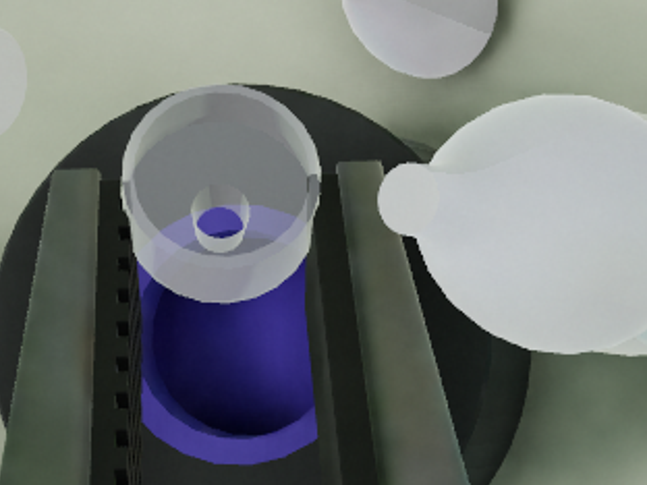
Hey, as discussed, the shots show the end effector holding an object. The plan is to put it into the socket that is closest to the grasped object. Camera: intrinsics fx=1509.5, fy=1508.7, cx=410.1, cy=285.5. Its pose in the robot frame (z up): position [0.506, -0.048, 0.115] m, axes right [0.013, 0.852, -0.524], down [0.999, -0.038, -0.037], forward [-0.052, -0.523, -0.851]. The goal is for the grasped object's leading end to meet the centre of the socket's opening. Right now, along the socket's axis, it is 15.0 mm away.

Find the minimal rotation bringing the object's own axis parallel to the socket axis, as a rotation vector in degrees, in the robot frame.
[10, 12, -7]

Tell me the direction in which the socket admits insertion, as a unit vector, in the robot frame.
[0.01, -0.50, -0.87]

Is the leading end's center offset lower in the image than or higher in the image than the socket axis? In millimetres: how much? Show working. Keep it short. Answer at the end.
Leading end at [219, 229], socket at [238, 334]
Gap along the axis ≈ 15.0 mm
Pushed straight in, it lands at [240, 242]
Its miss has a component of 91.9 px toward the top of the picture
Scale that way ≈ 8.52 px/mm
Offset = 91.9 / 8.52 = 10.8 mm
=> higher, 10.8 mm

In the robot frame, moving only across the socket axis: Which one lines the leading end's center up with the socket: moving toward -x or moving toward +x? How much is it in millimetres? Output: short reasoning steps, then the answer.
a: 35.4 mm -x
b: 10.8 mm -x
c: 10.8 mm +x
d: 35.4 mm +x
Move to the right ≈ -0.1 mm, along [0.01, 0.87, -0.50]
Move toward the bottom of the picture ≈ 10.8 mm, along [1.00, -0.01, 0.01]
x: -0.1 × 0.01 + 10.8 × 1.0 = 10.8 mm
=> c

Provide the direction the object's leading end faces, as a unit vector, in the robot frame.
[0.24, -0.62, -0.75]

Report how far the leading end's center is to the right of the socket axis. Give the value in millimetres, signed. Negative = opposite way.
0.1

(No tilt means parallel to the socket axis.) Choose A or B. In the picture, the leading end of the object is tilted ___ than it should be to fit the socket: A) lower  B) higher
A

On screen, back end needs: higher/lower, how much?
Lower, 13°
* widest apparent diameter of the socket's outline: 211 px
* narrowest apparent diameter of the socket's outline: 207 px
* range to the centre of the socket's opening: 17.8 cm
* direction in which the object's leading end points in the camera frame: [-0.13, 0.29, 0.95]
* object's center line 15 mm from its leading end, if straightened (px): [195, 215]
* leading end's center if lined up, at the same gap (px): [218, 330]
